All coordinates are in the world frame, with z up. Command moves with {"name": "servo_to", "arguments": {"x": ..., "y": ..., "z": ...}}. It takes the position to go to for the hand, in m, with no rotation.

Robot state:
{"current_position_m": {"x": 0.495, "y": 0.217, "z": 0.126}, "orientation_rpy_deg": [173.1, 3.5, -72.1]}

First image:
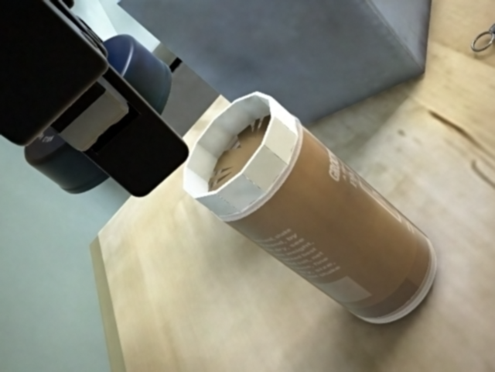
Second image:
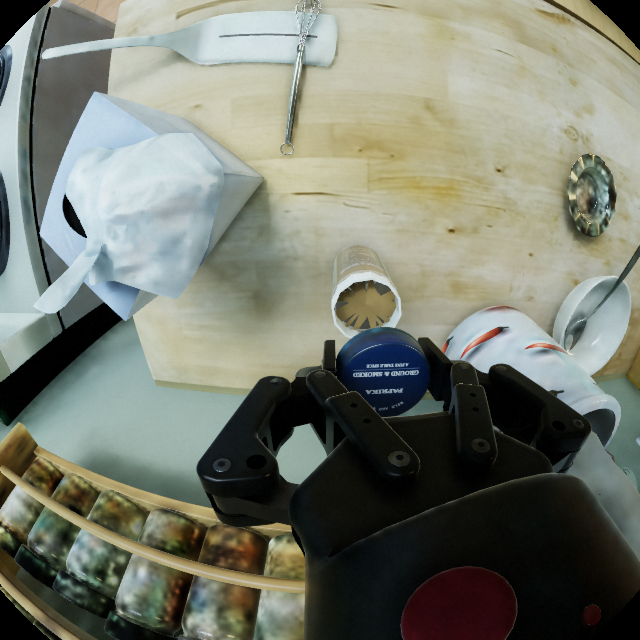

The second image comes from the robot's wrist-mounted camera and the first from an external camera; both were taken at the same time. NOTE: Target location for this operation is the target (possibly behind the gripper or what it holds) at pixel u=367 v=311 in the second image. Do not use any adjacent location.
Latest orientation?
[173.1, 3.5, -72.1]
